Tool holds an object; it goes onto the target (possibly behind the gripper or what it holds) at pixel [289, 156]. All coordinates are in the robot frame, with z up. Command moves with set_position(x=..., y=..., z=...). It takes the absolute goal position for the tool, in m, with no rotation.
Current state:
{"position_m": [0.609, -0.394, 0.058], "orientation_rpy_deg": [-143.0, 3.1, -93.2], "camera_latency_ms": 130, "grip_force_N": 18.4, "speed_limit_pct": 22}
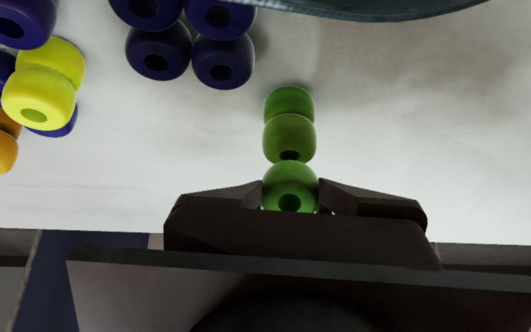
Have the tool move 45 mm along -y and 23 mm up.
set_position(x=0.609, y=-0.439, z=0.081)

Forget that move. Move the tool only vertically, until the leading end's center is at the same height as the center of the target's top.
set_position(x=0.609, y=-0.394, z=0.044)
